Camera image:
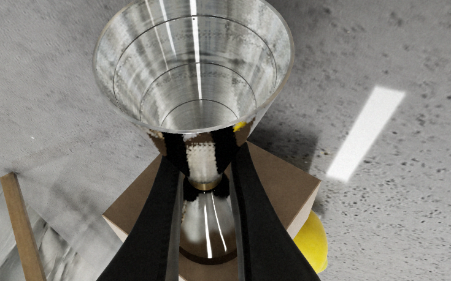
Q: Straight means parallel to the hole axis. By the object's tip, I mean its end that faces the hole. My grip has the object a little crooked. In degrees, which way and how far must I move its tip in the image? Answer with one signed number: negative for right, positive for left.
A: -1.5°
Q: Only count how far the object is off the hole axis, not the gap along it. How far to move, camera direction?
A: 2 mm toward the camera.
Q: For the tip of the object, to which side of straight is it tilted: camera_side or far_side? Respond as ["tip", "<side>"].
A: ["tip", "far_side"]
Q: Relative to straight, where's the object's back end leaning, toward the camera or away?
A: It's leaning toward the camera.
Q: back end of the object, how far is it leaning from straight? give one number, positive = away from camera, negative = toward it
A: -4.4°
